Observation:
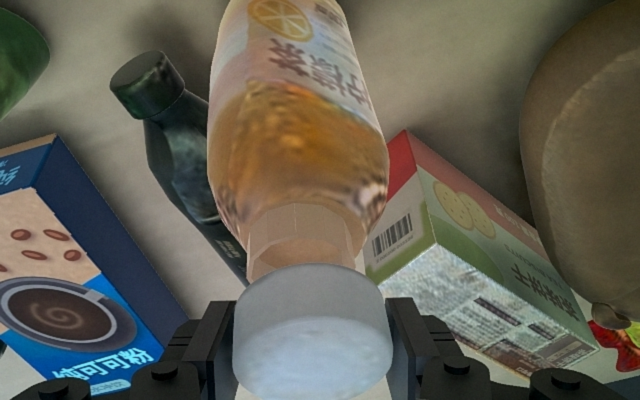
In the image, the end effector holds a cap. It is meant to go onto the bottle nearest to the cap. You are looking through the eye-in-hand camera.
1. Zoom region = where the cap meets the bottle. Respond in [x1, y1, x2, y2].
[130, 60, 470, 400]
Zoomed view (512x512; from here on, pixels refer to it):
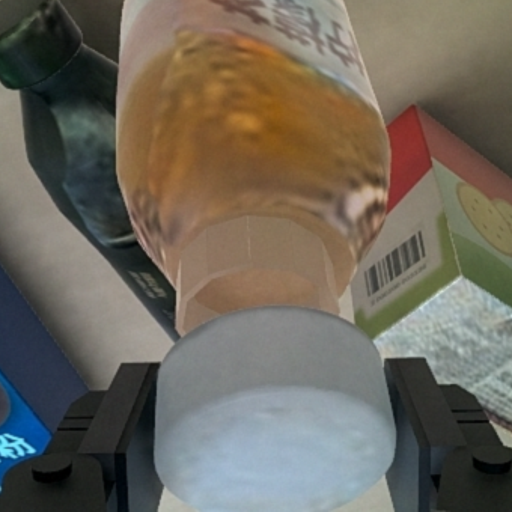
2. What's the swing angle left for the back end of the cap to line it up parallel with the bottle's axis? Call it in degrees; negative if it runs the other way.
0.9
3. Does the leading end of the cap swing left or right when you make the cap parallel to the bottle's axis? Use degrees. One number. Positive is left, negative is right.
-0.9
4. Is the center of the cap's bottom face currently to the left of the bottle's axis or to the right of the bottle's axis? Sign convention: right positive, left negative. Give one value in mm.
1.7
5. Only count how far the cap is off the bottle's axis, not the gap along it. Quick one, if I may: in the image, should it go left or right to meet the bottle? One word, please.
left
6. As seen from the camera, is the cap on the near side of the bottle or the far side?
near
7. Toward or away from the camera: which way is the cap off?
Toward the camera
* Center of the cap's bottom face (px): (270, 378)
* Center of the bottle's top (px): (257, 320)
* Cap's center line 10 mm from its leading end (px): (274, 427)
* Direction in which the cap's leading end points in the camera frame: [-0.08, -0.67, 0.74]
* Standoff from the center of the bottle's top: 24.3 mm
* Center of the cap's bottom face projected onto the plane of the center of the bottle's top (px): (263, 277)
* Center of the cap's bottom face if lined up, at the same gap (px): (263, 421)
